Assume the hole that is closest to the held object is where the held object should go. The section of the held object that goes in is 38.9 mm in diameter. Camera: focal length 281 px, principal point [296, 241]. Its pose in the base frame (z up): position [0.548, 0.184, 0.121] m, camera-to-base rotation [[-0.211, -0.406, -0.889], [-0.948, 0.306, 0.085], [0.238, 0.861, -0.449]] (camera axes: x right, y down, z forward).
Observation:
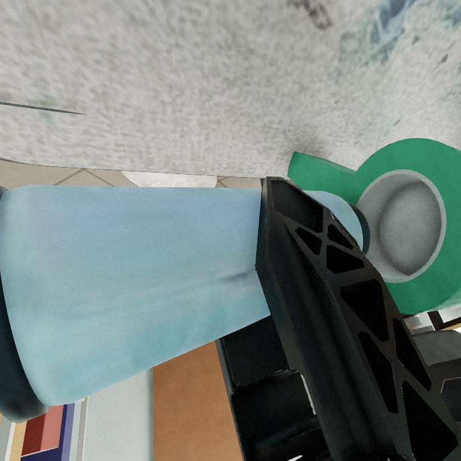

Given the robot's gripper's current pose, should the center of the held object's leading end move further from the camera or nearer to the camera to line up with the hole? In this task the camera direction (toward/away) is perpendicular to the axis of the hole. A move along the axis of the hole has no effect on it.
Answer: Nearer
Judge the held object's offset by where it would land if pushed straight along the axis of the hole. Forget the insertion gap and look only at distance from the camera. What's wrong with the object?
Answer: Too far from the camera.
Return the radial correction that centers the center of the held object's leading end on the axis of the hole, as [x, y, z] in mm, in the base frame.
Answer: [14.5, -13.3, 8.8]
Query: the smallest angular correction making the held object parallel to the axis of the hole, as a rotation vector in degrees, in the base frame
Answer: [-9, 8, -3]
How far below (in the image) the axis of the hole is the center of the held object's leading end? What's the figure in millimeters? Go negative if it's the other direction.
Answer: 4.7
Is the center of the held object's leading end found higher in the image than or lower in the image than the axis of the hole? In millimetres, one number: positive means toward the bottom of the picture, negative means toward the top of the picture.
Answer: 4.7
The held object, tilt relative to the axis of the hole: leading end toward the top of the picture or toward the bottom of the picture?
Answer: Up
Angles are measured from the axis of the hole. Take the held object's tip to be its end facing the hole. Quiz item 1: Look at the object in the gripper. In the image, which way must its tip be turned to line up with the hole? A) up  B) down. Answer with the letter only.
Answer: B
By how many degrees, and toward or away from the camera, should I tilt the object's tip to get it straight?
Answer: 4 degrees, toward the camera.
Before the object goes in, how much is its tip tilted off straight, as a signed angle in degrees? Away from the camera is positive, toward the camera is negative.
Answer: +4°
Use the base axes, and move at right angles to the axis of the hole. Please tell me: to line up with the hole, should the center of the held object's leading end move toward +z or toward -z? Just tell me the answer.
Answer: +z
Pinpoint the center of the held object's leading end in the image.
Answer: [346, 233]
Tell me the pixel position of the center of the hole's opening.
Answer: [390, 226]
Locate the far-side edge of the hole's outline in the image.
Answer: [354, 223]
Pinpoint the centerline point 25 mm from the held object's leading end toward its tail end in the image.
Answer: [301, 242]
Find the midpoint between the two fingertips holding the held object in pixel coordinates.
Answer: [248, 220]
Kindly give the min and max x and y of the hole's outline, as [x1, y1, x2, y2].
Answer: [354, 174, 441, 278]
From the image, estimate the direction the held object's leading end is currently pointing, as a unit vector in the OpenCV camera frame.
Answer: [0.80, -0.16, 0.57]
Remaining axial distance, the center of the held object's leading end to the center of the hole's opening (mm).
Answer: 2.8 mm
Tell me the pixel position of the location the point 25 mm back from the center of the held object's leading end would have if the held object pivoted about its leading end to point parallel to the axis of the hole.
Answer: [299, 229]
